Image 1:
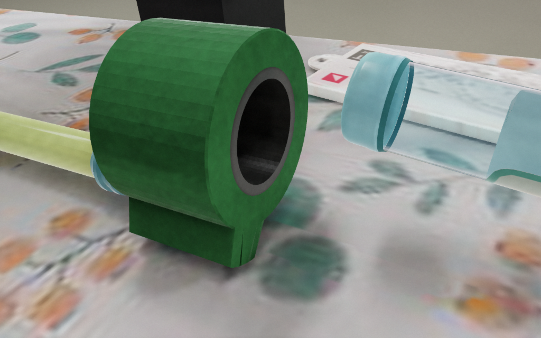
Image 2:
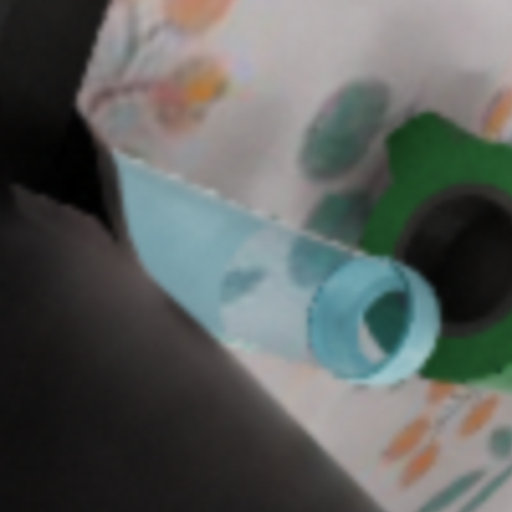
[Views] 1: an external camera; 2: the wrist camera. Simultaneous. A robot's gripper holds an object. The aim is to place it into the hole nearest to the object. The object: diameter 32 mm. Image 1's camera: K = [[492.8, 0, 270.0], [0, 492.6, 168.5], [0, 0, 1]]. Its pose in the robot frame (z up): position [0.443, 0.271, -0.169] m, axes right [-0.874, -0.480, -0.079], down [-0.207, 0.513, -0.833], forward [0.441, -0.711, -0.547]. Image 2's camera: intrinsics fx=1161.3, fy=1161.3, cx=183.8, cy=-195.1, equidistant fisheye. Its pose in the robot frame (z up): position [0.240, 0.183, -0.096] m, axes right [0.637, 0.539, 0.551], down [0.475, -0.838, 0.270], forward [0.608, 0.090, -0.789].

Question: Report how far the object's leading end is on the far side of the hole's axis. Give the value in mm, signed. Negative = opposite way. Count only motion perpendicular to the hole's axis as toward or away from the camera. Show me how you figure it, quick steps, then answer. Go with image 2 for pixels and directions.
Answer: Image 2: leading end at x=391, y=327, hole at x=461, y=259
Image 1: leading end at x=356, y=96, hole at x=266, y=132
Let g be the gap along the axis, d the offset away from image 2's camera, and s the offset downward in image 2
s ≈ 22.7 mm
In image 2 it looks 9.6 mm out along the axis: 0.49 g + 0.87 d - 0.06 s = 9.6
In image 1 it looks 27.5 mm out along the axis: 0.89 g + 0.36 d + 0.3 s = 27.5
Solving: g = 23.5 mm, d = -0.6 mm
Answer: -0.6
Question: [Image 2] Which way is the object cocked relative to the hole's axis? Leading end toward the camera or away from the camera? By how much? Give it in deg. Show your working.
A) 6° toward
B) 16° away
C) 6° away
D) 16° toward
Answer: If it were straight, the object would be seen about 32° from end-on
It's seen about 38° from end-on
Its rear end leans 38 - 32 = 6° away from the camera, so its leading end points toward the camera
Answer: A
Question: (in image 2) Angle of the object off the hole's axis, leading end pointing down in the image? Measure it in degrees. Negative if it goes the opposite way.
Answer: 1
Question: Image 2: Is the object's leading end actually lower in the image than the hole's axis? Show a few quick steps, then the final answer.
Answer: Leading end at x=391, y=327, hole at x=461, y=259
Gap along the axis ≈ 23.8 mm
Pushed straight in, it lands at x=436, y=339
Its miss has a component of 83.8 px down in the image
Scale that way ≈ 3.69 px/mm
Offset = 83.8 / 3.69 = 22.7 mm
Answer: Yes
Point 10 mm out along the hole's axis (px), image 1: x=292, y=137
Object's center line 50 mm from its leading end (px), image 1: x=513, y=136
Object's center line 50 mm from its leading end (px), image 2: x=259, y=284
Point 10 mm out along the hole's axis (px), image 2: x=444, y=252
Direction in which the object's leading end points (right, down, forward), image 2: [0.70, 0.49, 0.51]
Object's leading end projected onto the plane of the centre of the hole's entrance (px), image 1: x=293, y=86
